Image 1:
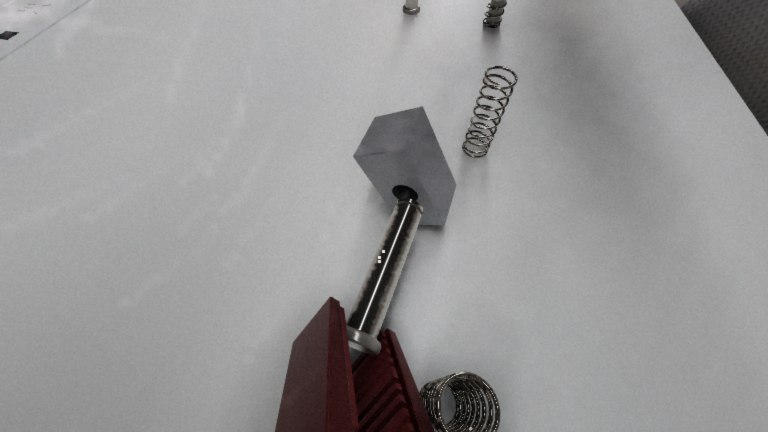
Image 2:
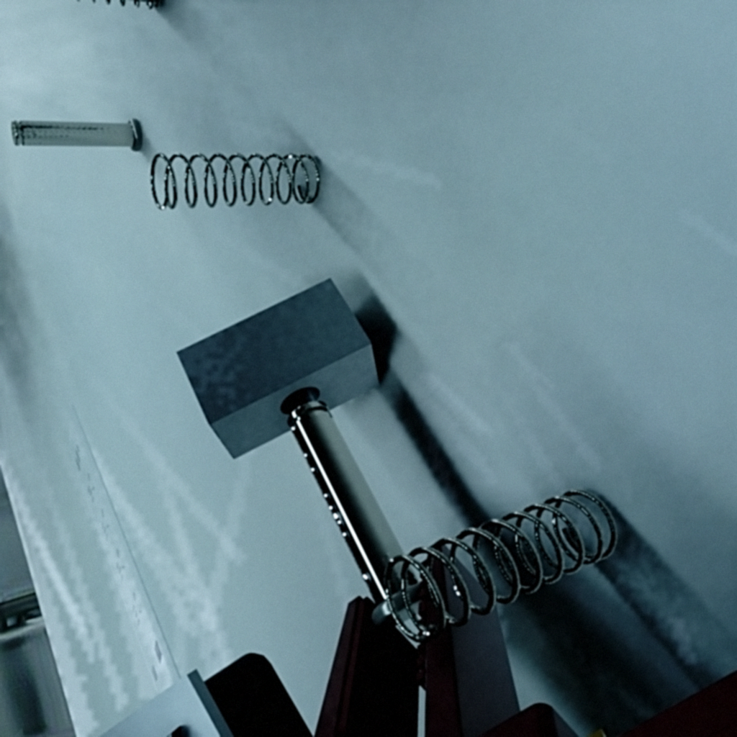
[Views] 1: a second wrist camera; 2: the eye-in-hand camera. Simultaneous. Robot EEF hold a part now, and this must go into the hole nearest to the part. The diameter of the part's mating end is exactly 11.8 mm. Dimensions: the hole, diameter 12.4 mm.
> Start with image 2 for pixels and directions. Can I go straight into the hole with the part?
Not yet. Move the part 5 mm away from the viewer. Then push it straight in.
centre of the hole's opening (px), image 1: [404, 194]
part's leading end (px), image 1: [410, 206]
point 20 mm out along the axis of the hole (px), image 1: [390, 230]
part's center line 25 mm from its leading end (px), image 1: [390, 256]
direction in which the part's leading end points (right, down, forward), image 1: [0.35, -0.79, 0.50]
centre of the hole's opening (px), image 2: [300, 400]
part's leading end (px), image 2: [306, 413]
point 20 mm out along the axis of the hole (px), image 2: [330, 457]
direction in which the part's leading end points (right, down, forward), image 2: [-0.44, -0.76, 0.48]
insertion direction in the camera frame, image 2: [-0.46, -0.75, 0.48]
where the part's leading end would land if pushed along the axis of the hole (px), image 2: [295, 392]
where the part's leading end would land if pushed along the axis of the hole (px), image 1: [415, 193]
